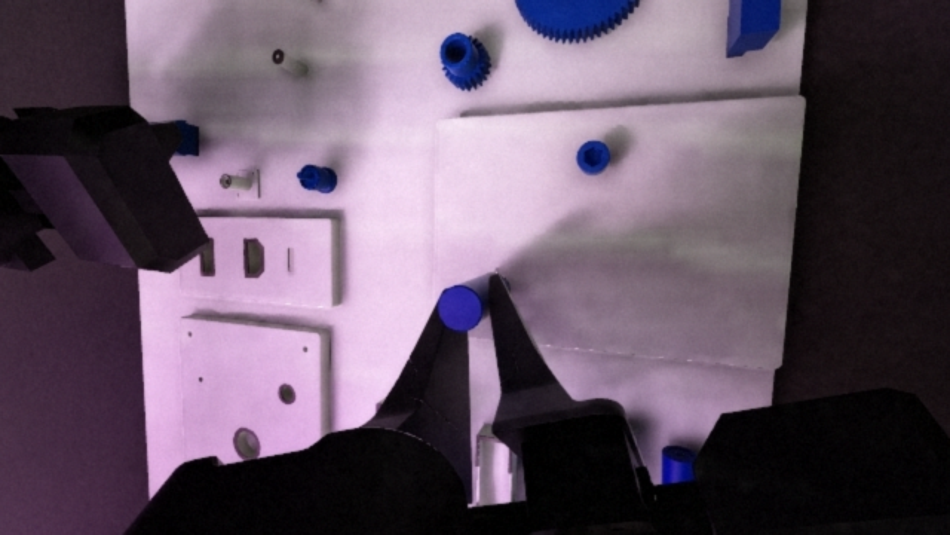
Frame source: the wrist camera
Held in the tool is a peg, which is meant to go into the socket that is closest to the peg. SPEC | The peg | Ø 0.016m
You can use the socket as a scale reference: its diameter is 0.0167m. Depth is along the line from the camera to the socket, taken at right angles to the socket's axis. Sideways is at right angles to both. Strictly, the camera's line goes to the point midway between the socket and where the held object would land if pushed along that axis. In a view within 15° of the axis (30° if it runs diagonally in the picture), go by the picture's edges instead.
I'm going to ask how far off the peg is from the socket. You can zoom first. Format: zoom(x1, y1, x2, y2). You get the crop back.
zoom(390, 190, 540, 340)
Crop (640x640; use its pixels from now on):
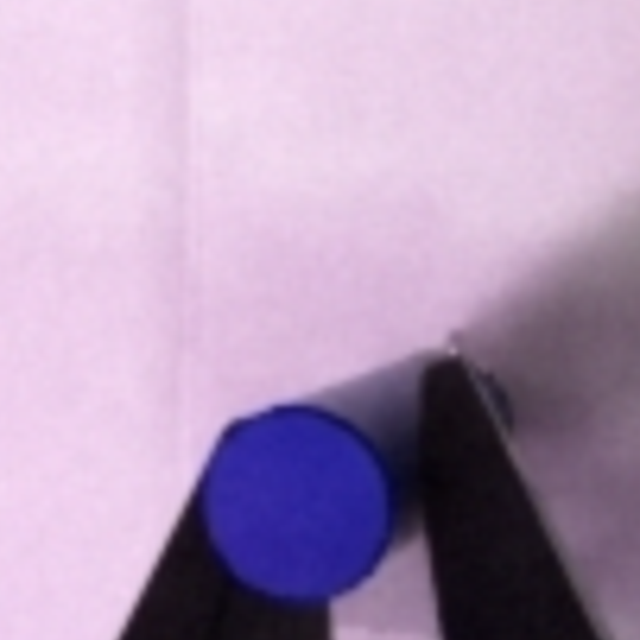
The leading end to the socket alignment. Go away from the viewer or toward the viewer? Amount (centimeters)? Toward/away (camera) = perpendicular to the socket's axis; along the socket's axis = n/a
0.23 cm away
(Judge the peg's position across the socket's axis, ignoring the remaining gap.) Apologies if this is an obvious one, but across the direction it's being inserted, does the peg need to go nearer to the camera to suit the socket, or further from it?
further
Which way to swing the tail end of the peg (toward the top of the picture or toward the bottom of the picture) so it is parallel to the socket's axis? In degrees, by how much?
0.9° up
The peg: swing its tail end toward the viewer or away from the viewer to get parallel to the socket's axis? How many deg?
2.0° away
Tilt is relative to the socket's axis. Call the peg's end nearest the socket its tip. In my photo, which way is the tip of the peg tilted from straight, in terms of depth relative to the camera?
Away from the camera
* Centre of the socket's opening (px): [438, 425]
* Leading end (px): [436, 426]
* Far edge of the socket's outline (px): [374, 456]
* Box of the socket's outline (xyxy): [367, 350, 512, 499]
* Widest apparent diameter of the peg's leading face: 151 px
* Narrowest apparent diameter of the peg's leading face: 144 px
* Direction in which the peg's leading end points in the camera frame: [0.27, -0.08, 0.96]
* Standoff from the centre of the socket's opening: 0.85 cm
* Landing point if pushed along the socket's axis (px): [456, 416]
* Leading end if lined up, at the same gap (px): [417, 435]
